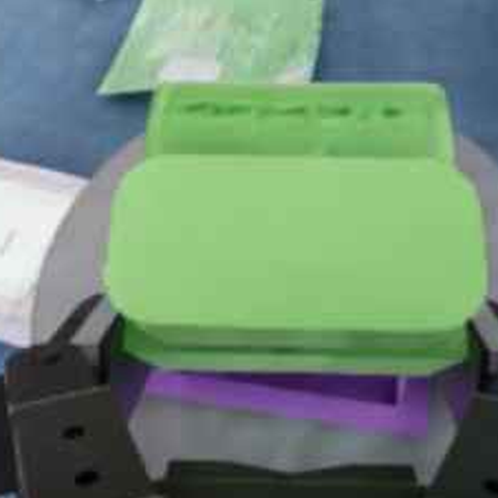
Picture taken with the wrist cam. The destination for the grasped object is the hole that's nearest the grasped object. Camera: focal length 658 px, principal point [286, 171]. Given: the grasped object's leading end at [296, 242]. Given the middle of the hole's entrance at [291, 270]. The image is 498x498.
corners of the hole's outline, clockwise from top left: [206, 165], [417, 186], [403, 407], [143, 367]
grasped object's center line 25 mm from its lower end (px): [296, 210]
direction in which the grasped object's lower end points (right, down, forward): [0.02, 0.38, 0.93]
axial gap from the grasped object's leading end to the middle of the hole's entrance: 22 mm
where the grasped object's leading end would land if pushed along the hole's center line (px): [300, 282]
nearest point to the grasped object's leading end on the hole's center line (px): [286, 230]
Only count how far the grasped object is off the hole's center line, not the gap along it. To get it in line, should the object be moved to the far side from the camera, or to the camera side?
To the far side from the camera, 4 mm.
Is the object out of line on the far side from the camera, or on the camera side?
On the camera side, 4 mm.
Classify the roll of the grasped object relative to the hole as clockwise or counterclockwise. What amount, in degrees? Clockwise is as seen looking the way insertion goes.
8° counterclockwise
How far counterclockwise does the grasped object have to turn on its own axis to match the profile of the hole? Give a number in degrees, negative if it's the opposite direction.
-8
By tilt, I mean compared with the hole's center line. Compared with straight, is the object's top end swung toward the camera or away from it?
The top end is swung toward the camera.
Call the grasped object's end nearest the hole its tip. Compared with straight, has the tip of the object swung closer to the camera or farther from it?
farther
